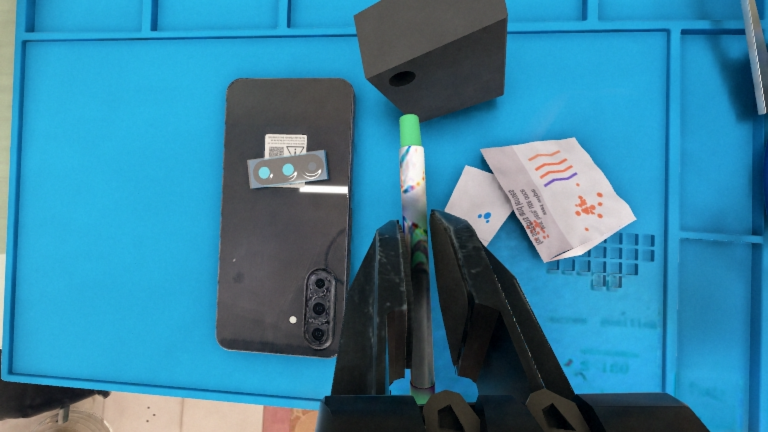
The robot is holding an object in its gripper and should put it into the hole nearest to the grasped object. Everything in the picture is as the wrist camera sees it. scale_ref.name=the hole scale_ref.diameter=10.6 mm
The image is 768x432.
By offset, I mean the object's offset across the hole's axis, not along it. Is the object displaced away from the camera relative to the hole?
No
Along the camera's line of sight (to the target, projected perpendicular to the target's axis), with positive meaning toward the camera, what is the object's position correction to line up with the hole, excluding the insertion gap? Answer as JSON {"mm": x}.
{"mm": -2}
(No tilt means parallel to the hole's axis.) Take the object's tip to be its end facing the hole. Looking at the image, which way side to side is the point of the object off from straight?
Right
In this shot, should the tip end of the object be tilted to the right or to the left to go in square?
It should be tilted to the left.
